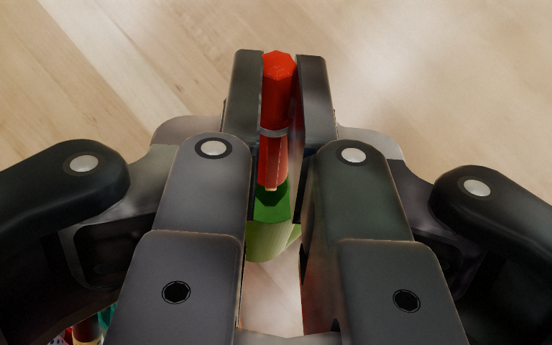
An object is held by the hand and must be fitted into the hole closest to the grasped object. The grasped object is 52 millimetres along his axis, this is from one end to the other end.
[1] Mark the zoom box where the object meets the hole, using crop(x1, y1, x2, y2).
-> crop(170, 70, 360, 260)
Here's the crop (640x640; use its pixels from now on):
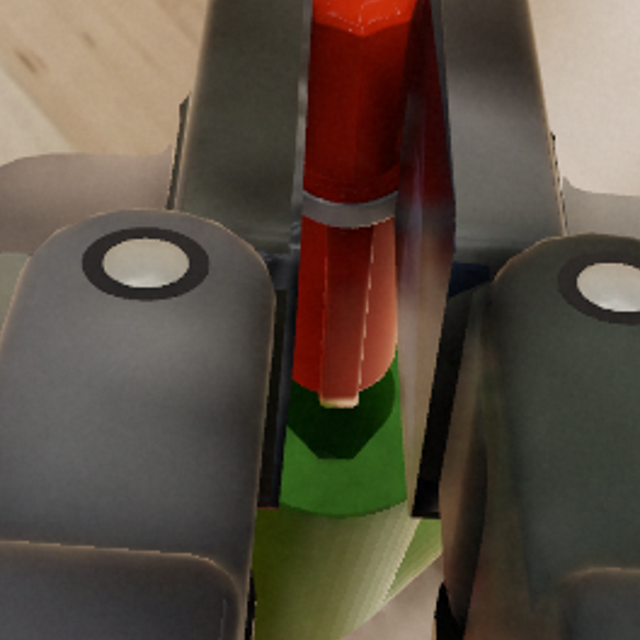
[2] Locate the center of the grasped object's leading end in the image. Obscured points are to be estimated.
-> [336, 350]
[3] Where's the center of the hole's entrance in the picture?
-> [332, 394]
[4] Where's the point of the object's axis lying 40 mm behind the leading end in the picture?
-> [353, 98]
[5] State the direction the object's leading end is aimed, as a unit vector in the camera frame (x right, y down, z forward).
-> [-0.04, 0.46, 0.89]
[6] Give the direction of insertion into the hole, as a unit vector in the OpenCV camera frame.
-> [-0.13, 0.46, 0.88]
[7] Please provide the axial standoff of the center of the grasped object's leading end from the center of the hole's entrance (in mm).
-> 18.5 mm
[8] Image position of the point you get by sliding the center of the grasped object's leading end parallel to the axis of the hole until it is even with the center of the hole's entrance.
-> [315, 430]
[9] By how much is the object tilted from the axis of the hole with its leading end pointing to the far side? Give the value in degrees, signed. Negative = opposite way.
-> 1.2
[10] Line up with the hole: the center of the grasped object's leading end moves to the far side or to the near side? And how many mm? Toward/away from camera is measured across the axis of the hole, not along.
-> Far side, 4.6 mm
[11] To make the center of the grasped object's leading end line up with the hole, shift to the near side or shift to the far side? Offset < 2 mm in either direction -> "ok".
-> Far side
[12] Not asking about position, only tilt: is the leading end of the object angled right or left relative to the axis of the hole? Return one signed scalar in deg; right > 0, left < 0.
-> 4.7
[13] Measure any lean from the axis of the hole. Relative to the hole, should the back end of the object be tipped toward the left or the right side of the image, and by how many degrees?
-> Toward the right side, 4.7 degrees
